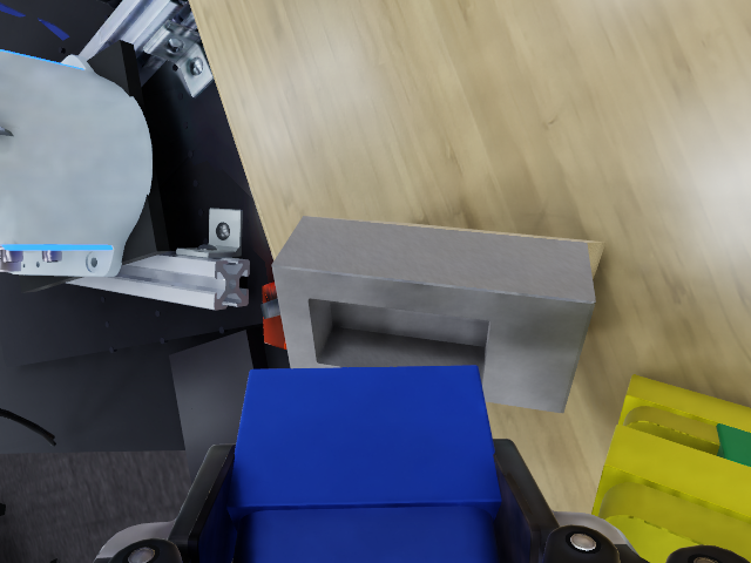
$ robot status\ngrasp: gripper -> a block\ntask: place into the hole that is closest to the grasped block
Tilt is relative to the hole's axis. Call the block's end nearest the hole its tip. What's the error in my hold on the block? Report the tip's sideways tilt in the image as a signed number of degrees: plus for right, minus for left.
-15°
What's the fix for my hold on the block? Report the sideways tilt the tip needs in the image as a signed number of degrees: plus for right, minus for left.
15°
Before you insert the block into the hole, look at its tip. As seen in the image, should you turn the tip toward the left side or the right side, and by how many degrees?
The right side, 15 degrees
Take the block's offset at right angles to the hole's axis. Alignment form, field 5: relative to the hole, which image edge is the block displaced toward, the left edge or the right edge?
Left edge
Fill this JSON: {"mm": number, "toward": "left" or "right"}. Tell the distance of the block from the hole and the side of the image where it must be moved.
{"mm": 4.8, "toward": "right"}
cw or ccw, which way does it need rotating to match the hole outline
ccw
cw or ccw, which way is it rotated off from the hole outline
cw
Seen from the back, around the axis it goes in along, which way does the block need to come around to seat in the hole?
Counterclockwise
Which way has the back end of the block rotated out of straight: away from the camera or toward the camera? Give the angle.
Away from the camera, 3°
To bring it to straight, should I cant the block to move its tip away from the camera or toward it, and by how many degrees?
Tip away from the camera, 3°
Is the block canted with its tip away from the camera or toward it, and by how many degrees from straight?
Tip toward the camera, 3°
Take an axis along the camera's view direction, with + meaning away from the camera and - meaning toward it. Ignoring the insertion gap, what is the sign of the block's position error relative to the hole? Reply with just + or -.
-
